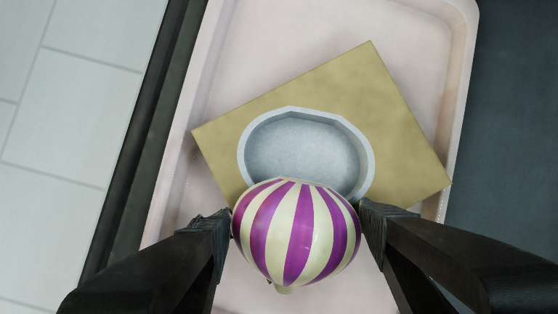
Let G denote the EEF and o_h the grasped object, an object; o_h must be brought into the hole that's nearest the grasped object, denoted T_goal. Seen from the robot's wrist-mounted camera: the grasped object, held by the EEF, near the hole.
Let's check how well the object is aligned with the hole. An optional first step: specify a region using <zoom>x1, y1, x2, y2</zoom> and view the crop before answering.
<zoom>100, 24, 390, 314</zoom>
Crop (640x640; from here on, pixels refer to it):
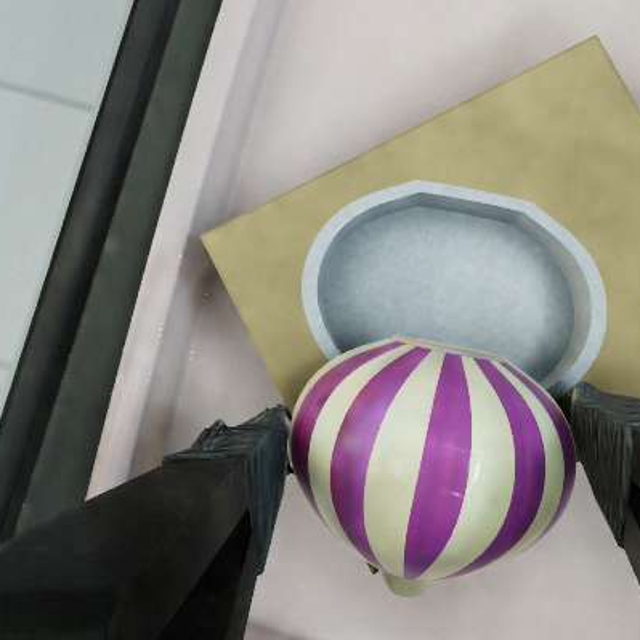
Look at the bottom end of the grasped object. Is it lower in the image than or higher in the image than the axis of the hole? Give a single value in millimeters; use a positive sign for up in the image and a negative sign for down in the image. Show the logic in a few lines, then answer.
Leading end at (429, 450), hole at (453, 304)
Gap along the axis ≈ 2.5 mm
Pushed straight in, it lands at (428, 449)
Its miss has a component of 145.0 px down in the image
Scale that way ≈ 4.84 px/mm
Offset = 145.0 / 4.84 = 30.0 mm
Final answer: -30.0
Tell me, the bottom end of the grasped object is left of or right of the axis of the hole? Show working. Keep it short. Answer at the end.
Leading end at (429, 450), hole at (453, 304)
Gap along the axis ≈ 2.5 mm
Pushed straight in, it lands at (428, 449)
Its miss has a component of 25.8 px left
Scale that way ≈ 4.81 px/mm
Offset = 25.8 / 4.81 = 5.4 mm
Final answer: left
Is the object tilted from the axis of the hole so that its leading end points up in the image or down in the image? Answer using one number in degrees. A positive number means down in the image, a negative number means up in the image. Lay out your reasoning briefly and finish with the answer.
Leading end at (429, 450)
30 mm back along its center line: (442, 488)
If it were straight, that would be at (441, 471)
The difference has a component of 17.5 px down in the image
At about 6.29 px/mm, that's 17.5 / 6.29 = 2.8 mm
Its rear end leans asin(2.8 / 30) = 5° that way, so its leading end points up in the image
Final answer: -5
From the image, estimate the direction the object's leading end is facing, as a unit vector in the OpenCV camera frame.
[-0.02, 0.00, 1.00]
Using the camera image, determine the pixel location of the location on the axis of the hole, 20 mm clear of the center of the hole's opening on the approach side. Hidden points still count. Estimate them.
(464, 295)
